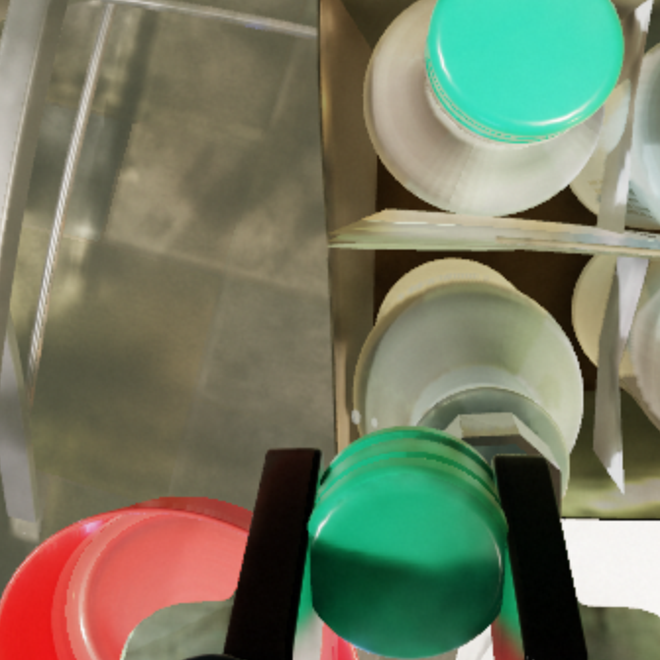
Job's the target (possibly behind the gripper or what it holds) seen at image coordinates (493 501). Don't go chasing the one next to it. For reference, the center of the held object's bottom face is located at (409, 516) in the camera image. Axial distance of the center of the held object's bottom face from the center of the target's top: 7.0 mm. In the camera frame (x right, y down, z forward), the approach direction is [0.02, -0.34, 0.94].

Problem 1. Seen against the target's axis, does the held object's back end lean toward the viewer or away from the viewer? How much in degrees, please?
3° away

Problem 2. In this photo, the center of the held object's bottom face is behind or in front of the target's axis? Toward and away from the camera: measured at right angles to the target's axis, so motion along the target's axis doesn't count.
in front

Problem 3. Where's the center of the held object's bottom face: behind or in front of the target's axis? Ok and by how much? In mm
2.0 mm in front

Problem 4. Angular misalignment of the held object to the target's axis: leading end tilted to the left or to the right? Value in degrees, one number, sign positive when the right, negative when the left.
1

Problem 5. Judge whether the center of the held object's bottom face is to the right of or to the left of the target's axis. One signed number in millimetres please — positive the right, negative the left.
-11.6

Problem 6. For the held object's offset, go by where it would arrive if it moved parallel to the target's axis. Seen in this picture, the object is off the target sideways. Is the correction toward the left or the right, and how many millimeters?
Toward the right, 11.6 mm
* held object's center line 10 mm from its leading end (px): (408, 549)
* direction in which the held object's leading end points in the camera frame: [0.03, -0.40, 0.91]
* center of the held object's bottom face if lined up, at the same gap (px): (498, 518)
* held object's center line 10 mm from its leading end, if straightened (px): (409, 544)
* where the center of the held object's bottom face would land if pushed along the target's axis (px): (409, 499)
